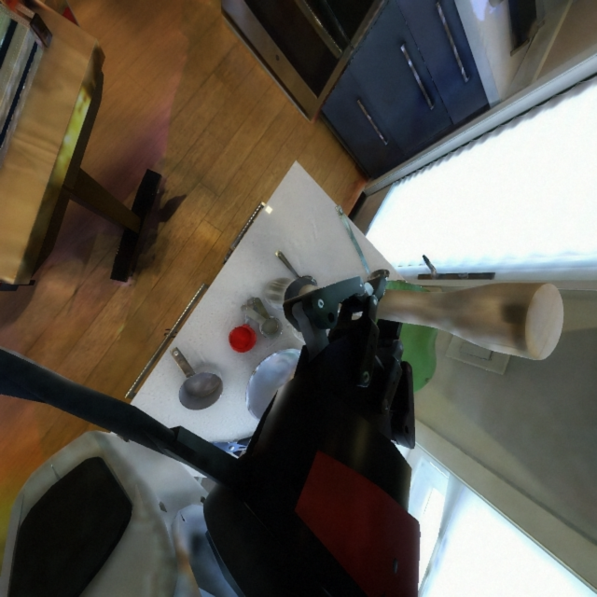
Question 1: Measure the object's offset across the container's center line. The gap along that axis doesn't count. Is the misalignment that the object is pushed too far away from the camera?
Yes
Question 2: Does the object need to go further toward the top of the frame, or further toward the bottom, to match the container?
Further toward the bottom
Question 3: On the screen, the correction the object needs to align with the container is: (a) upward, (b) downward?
(b) downward
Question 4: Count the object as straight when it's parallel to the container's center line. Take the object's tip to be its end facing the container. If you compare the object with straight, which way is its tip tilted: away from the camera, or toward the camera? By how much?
Away from the camera, 6 degrees
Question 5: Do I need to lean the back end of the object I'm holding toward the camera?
No.
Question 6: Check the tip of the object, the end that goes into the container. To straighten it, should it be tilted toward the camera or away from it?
Toward the camera
